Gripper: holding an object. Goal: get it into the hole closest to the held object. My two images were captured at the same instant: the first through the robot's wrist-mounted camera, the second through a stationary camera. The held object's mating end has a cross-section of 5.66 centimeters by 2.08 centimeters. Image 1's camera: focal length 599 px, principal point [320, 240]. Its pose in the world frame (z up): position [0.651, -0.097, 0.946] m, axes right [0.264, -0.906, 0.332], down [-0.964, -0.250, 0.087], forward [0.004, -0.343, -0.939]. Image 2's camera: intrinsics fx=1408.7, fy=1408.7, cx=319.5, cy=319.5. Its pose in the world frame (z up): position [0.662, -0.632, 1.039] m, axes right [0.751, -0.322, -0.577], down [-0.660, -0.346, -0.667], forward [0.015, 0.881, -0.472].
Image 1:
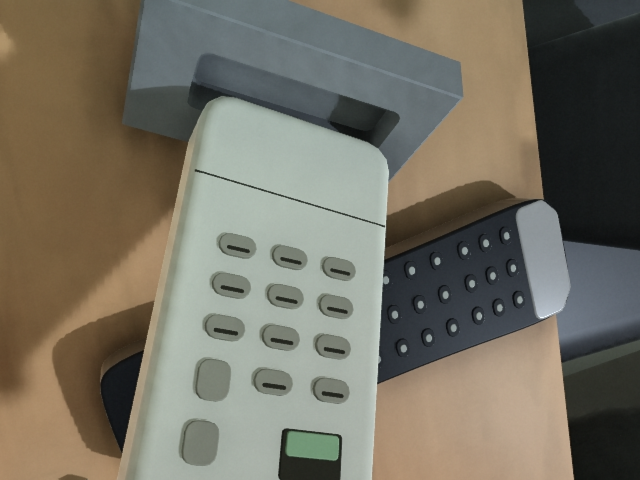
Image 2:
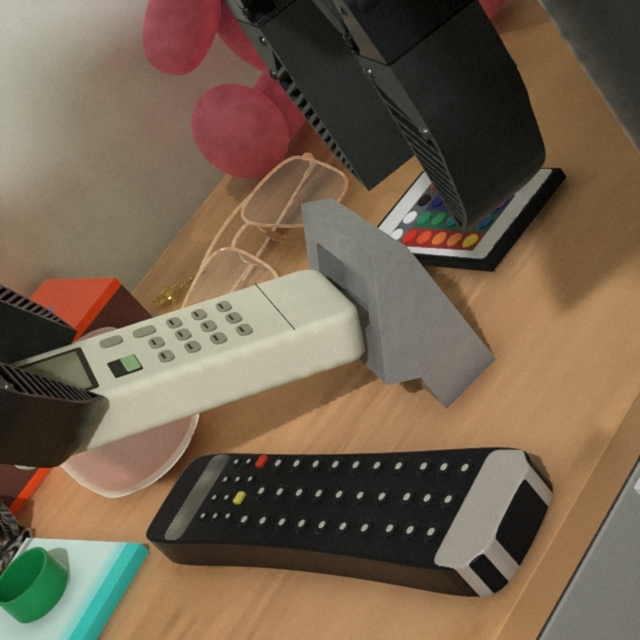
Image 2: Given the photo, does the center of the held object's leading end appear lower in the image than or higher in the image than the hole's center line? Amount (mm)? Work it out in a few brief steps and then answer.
Leading end at [342, 308], hole at [342, 286]
Gap along the axis ≈ 1.7 mm
Pushed straight in, it lands at [346, 307]
Its miss has a component of 21.7 px toward the bottom of the picture
Scale that way ≈ 2.53 px/mm
Offset = 21.7 / 2.53 = 8.6 mm
Final answer: lower, 8.6 mm

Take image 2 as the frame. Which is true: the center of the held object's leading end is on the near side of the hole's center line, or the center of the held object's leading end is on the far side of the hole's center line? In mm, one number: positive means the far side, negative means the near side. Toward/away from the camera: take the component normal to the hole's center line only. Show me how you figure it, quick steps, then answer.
Image 2: leading end at [342, 308], hole at [342, 286]
Image 1: leading end at [292, 134], hole at [294, 110]
Let g be the gap along the axis, d the offset away from image 2's camera, and s the offset downward in image 2
s ≈ 8.6 mm
In image 2 it looks 1.8 mm out along the axis: 0.96 g + 0.28 d = 1.8
In image 1 it looks 0.2 mm across the axis (right is positive): -1.0 d + 0.08 s = 0.2
Solving: g = 1.7 mm, d = 0.5 mm
Final answer: 0.5

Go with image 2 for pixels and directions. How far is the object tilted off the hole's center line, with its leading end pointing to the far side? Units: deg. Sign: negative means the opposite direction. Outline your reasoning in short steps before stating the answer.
Leading end at [342, 308]
50 mm back along its center line: [223, 348]
If it were straight, that would be at [221, 336]
The difference has a component of 0.8 px to the far side
At about 0.49 px/mm, that's 0.8 / 0.49 = 1.6 mm
Its rear end leans asin(1.6 / 50) = 2° that way, so its leading end points to the near side
Final answer: -2

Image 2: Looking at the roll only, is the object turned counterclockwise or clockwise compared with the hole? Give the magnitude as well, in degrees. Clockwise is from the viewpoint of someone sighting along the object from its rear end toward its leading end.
clockwise, 3°

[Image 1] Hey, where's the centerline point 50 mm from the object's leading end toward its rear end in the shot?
[272, 293]

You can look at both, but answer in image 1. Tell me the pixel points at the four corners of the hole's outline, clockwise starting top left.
[200, 49], [404, 114], [369, 159], [184, 105]

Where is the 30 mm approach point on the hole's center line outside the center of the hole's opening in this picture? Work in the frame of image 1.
[285, 197]

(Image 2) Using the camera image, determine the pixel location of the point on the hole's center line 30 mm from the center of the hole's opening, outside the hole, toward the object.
[270, 302]

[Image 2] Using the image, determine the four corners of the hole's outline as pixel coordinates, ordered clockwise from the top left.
[315, 241], [364, 278], [371, 335], [322, 293]

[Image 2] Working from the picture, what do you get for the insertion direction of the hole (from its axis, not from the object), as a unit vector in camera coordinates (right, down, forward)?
[0.94, -0.21, 0.26]

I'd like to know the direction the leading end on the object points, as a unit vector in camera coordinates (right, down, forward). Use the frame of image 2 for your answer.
[0.92, -0.31, 0.23]

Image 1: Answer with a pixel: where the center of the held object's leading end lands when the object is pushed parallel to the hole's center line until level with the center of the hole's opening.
[292, 129]

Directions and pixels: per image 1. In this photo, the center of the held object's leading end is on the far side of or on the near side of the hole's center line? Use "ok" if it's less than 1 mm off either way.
far side

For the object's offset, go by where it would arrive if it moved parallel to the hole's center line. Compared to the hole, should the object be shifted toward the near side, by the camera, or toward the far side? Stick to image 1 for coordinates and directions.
Toward the near side, 8.6 mm.
